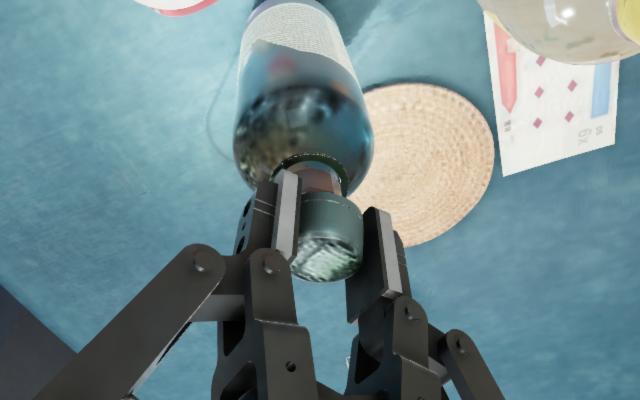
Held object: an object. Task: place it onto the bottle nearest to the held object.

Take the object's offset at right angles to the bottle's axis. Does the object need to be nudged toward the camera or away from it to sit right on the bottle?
Away from it
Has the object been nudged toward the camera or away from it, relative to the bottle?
Toward it
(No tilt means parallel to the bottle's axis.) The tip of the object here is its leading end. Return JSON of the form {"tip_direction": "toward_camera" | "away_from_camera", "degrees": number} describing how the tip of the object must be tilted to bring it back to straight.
{"tip_direction": "away_from_camera", "degrees": 12}
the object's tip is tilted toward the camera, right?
yes
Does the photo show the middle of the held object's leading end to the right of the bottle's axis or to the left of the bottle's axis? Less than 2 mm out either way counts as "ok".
Right
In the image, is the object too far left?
No
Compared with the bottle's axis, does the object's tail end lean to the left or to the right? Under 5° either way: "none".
Left
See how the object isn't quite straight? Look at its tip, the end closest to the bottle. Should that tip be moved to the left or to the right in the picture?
Left
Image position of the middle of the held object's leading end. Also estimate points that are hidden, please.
(321, 218)
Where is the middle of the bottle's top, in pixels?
(312, 213)
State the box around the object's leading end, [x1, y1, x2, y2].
[281, 191, 363, 243]
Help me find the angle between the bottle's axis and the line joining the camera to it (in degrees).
37°
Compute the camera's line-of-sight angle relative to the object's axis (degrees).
51°
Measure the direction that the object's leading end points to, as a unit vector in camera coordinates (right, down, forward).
[0.06, -0.75, 0.66]
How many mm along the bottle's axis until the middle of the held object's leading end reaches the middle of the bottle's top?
7.6 mm
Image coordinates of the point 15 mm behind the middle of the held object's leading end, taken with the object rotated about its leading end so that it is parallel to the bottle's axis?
(325, 246)
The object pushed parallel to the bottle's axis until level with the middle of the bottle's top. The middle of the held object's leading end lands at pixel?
(320, 205)
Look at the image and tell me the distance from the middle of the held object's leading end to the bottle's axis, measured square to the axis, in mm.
4.5 mm
